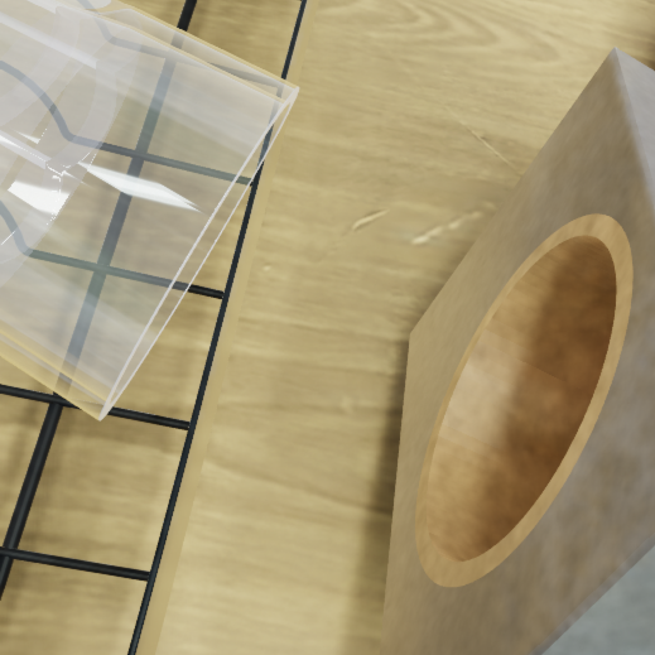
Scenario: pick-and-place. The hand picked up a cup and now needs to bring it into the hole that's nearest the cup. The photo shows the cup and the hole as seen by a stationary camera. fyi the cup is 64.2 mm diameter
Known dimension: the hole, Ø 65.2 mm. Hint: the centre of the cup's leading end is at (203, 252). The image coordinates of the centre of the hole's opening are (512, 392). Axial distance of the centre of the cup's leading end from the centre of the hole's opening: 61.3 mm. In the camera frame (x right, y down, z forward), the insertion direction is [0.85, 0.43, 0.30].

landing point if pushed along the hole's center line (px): (510, 396)
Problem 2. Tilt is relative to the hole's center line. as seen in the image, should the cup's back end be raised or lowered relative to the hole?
it should be lowered.
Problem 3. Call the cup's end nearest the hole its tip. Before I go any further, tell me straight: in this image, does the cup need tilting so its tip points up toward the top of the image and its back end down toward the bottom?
Yes
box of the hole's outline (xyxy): [426, 236, 615, 561]
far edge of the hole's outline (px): (463, 369)
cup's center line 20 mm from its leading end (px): (93, 190)
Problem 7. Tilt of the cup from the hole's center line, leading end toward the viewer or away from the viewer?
toward
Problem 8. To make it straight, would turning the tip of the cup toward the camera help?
No
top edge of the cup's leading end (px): (300, 90)
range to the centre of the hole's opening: 19.2 cm
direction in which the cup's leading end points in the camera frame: [0.84, 0.50, 0.21]
